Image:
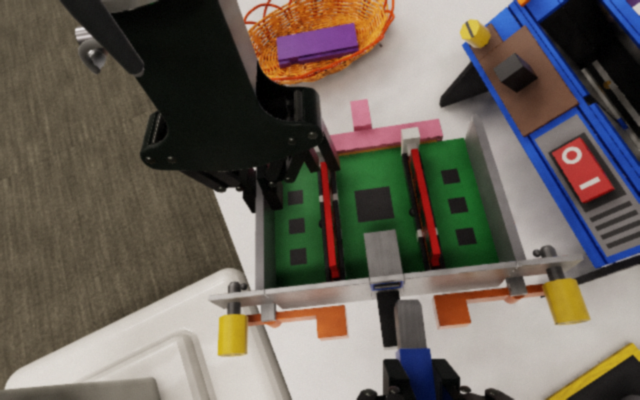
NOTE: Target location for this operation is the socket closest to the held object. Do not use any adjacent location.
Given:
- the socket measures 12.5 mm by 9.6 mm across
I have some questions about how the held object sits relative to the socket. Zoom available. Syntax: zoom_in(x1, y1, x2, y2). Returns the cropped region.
zoom_in(300, 230, 470, 400)
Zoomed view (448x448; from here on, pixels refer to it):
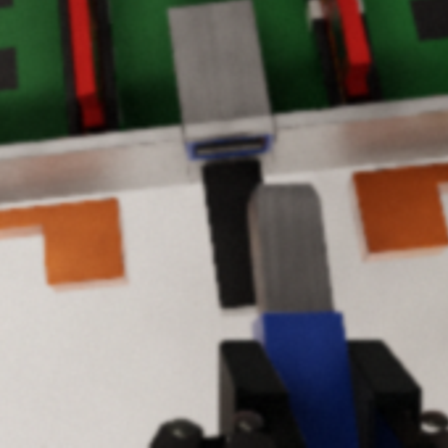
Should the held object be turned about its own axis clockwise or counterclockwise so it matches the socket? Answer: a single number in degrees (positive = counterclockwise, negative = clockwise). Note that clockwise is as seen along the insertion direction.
+8.9
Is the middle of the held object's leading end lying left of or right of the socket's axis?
right
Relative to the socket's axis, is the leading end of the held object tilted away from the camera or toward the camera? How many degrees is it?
2.3° away
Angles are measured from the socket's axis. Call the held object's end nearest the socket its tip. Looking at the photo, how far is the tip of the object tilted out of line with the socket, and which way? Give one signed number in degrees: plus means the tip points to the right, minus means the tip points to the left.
3.0°
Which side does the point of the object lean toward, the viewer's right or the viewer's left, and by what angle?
The viewer's right, 3.0°
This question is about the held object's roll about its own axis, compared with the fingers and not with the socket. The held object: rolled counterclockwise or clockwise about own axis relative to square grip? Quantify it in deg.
0.5° counterclockwise
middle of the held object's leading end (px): [281, 187]
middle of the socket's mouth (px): [230, 148]
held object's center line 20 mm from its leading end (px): [293, 299]
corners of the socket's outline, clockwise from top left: [195, 144], [264, 137], [263, 151], [197, 157]
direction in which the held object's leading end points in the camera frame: [-0.01, -0.88, 0.48]
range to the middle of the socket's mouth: 21.2 cm
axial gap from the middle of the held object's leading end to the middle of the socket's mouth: 9.1 mm
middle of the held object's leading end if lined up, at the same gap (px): [237, 194]
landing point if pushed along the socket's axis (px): [273, 140]
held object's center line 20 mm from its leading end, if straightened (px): [299, 299]
